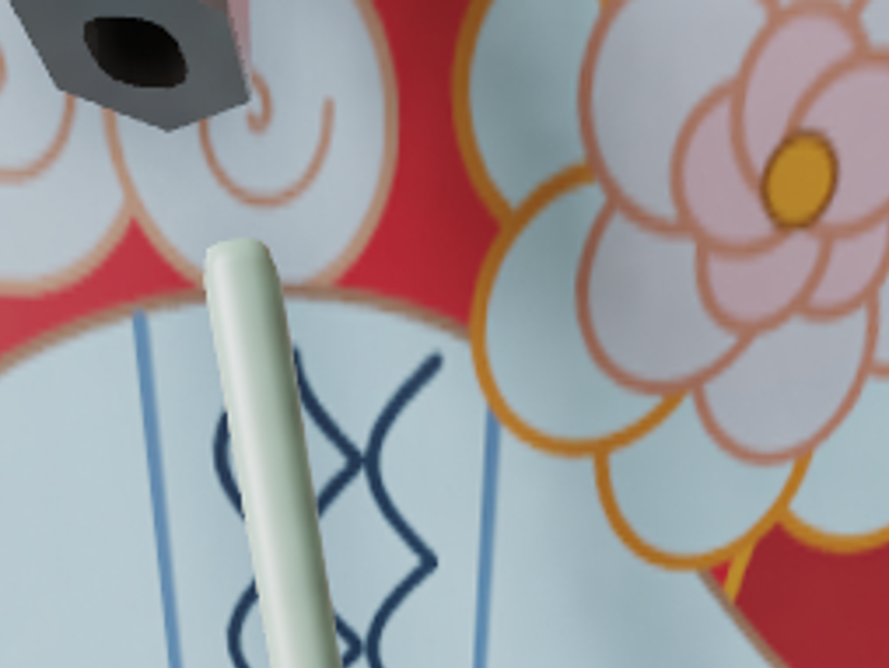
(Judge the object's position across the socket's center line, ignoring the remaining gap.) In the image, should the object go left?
Yes
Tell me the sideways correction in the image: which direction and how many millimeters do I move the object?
Left, 7.1 mm
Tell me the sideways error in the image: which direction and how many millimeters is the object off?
Right, 7.1 mm
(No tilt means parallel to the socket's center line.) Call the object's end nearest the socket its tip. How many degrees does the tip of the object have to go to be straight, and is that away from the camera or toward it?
7°, toward the camera
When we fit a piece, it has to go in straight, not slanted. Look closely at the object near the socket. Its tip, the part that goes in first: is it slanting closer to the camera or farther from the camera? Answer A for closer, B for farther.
B
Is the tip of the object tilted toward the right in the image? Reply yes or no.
no
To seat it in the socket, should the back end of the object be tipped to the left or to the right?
left
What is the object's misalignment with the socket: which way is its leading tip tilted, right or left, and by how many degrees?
Left, 9 degrees
